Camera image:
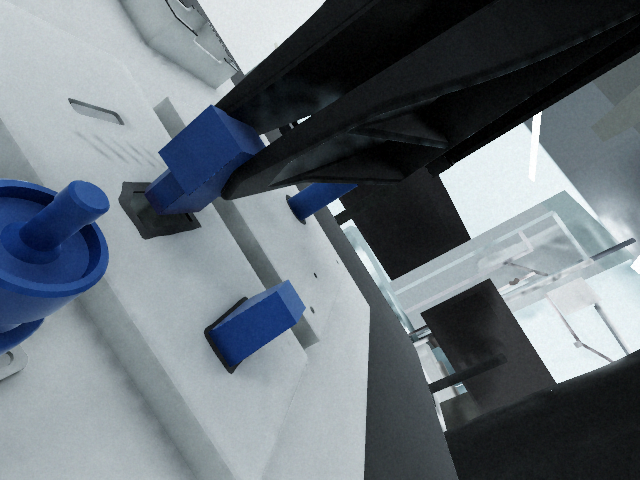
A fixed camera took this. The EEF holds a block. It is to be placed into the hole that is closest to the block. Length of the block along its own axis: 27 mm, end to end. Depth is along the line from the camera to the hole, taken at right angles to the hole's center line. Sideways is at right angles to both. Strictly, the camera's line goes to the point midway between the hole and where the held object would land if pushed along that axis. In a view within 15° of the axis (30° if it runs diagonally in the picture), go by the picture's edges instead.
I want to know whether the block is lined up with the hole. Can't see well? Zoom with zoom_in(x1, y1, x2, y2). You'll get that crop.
zoom_in(110, 80, 310, 280)
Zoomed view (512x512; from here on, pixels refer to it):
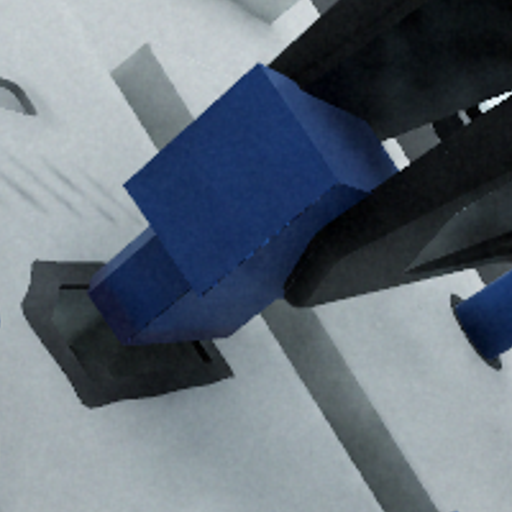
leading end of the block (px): (159, 310)
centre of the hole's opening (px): (131, 327)
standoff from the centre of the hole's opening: 0.17 cm
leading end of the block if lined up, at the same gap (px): (144, 318)
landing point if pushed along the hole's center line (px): (147, 319)
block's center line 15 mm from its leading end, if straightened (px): (270, 228)
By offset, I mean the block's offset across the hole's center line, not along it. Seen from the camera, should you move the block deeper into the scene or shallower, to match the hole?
Shallower
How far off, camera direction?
3.1 mm too far from the camera.
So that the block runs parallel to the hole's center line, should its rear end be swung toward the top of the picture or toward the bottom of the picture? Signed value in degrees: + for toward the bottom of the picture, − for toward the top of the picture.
3.2
